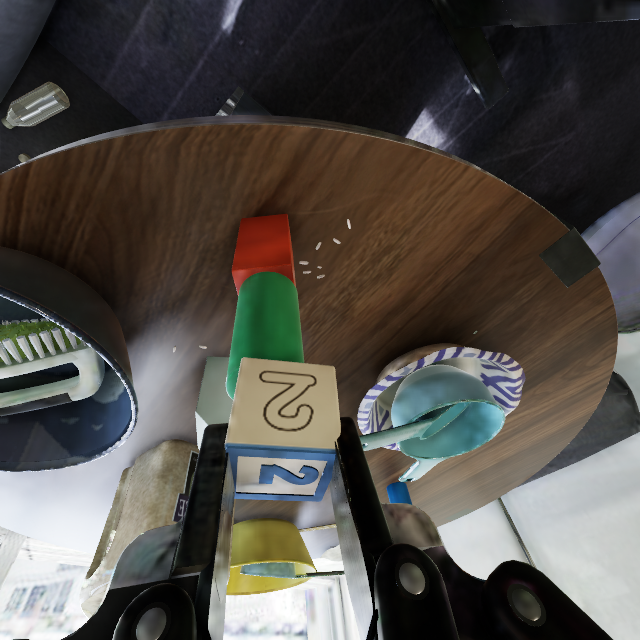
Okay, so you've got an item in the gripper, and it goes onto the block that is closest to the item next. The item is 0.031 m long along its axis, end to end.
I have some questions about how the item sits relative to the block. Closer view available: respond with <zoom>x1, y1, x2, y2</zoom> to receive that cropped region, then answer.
<zoom>150, 280, 360, 490</zoom>
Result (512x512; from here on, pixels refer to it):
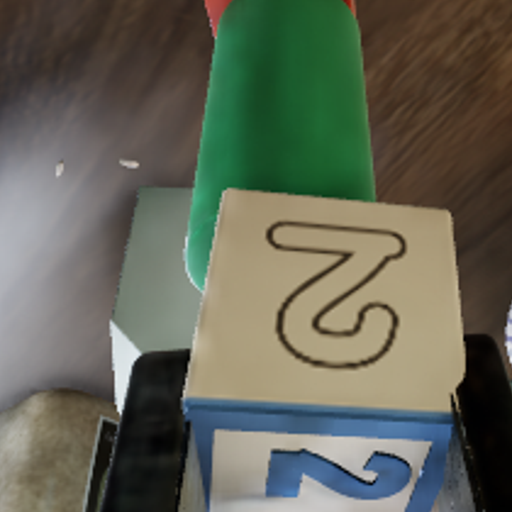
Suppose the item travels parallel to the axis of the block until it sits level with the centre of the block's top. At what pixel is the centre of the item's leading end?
(326, 254)
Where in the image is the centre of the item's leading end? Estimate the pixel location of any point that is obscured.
(326, 267)
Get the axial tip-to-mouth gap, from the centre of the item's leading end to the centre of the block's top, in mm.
2.4 mm
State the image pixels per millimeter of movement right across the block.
6.8
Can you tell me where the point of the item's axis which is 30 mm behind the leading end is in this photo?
(315, 474)
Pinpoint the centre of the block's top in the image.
(284, 267)
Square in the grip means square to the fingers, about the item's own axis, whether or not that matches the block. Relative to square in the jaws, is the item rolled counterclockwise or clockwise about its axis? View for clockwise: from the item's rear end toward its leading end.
clockwise
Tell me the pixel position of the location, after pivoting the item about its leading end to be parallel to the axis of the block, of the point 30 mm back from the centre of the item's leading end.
(333, 473)
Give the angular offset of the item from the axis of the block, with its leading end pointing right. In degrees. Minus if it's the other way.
+4
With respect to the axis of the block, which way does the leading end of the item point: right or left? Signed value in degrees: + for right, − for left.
+4
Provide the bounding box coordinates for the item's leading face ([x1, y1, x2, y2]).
[216, 184, 452, 335]
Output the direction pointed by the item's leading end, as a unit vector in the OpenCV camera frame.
[-0.04, -0.64, 0.77]
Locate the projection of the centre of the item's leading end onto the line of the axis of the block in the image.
(284, 280)
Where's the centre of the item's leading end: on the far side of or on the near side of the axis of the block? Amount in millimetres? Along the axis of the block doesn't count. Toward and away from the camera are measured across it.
near side, 2.6 mm
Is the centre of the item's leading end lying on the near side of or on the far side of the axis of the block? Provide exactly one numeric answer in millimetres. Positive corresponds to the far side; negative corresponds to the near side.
-2.6
